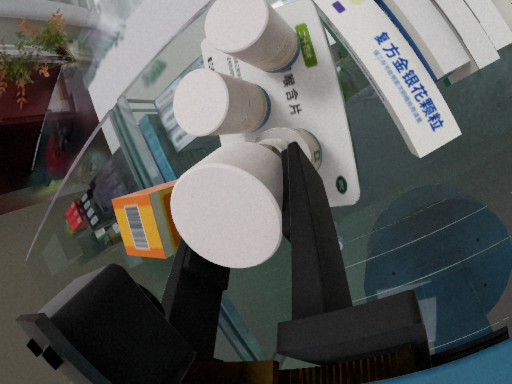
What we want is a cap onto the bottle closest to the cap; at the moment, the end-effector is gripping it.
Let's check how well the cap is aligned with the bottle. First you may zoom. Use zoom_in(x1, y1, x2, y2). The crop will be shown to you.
zoom_in(150, 120, 310, 280)
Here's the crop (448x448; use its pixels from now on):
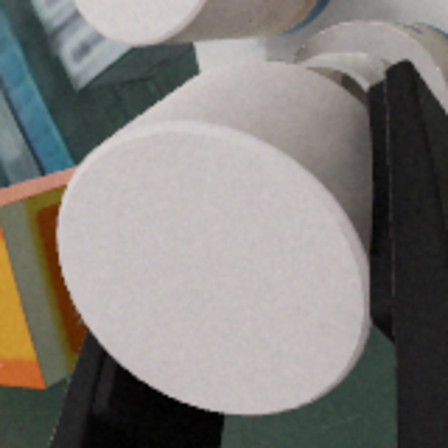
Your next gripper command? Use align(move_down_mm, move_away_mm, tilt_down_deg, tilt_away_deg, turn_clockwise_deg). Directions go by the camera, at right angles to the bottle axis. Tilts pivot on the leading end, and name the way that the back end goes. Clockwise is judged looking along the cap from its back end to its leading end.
align(-6.7, 3.5, -14, 3, 0)
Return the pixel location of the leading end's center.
(269, 193)
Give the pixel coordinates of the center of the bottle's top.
(320, 128)
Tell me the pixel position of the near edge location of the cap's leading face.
(392, 142)
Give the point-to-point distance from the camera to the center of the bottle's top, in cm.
14.0 cm
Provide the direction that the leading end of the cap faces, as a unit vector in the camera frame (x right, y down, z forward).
[0.27, -0.42, 0.87]
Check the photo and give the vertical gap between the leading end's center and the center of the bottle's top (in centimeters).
3.36 cm
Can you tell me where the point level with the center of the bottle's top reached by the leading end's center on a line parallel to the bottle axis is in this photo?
(349, 154)
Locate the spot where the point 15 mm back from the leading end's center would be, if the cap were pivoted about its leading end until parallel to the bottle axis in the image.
(218, 218)
